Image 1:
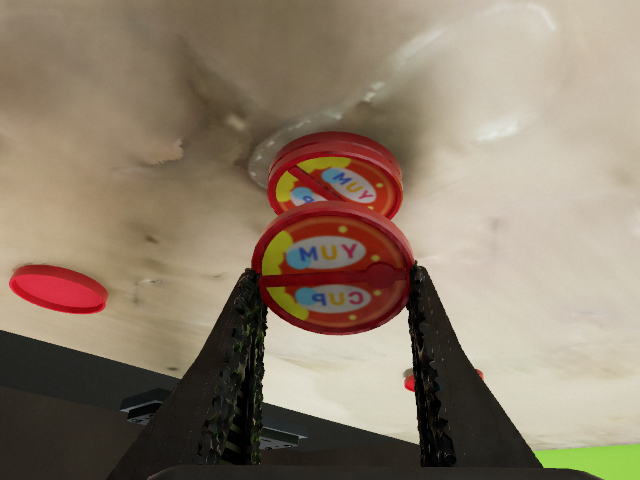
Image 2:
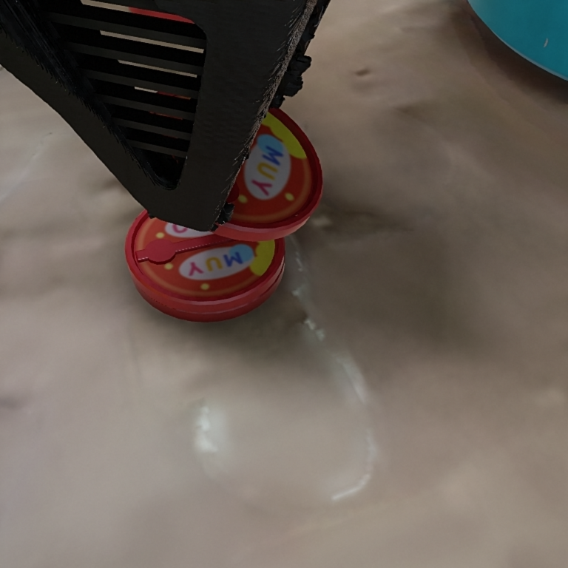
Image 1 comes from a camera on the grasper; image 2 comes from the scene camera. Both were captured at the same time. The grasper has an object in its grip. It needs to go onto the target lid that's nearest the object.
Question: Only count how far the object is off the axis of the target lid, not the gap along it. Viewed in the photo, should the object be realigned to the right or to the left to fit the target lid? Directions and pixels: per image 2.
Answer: Left

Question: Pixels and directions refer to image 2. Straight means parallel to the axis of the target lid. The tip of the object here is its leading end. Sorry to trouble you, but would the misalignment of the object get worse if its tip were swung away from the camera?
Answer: Yes

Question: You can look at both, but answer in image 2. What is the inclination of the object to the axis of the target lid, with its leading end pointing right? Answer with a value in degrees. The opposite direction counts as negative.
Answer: -20

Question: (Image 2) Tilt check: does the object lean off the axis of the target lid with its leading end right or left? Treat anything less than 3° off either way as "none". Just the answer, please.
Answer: Left

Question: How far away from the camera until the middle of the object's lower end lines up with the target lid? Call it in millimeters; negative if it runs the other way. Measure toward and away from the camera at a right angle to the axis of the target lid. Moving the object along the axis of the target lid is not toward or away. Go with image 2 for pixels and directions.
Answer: 5.1

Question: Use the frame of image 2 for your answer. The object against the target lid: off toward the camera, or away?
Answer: toward the camera
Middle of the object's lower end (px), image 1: (333, 270)
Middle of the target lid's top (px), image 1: (334, 200)
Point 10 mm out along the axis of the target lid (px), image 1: (333, 222)
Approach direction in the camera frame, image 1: [0.05, -0.84, 0.55]
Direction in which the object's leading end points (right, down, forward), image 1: [0.09, -0.58, 0.81]
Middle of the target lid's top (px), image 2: (206, 239)
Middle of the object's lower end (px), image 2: (231, 161)
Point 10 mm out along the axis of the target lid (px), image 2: (204, 216)
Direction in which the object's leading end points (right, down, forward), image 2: [-0.41, 0.49, 0.77]
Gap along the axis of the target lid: 34.9 mm
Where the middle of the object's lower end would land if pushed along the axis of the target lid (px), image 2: (232, 251)
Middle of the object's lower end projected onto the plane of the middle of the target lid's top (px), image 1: (337, 183)

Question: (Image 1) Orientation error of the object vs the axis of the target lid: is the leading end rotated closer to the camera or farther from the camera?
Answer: Farther

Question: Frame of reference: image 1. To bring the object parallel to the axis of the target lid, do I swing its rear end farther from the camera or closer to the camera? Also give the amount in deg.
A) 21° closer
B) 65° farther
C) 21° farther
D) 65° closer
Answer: C

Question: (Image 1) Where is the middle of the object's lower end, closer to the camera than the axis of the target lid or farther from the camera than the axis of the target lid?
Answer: Closer
